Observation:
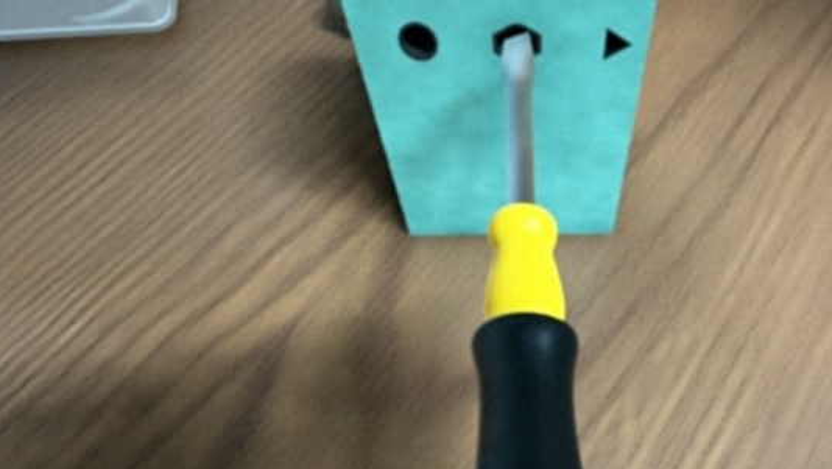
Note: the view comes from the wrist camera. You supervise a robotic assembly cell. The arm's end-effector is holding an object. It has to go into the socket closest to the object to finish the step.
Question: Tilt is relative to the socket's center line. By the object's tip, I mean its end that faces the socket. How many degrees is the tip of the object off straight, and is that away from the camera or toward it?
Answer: 1.9°, toward the camera
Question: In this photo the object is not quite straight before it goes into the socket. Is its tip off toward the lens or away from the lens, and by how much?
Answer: Toward the lens, 1.9°
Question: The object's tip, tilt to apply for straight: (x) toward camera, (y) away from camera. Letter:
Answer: y
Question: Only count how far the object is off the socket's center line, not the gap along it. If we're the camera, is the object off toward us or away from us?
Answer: toward us
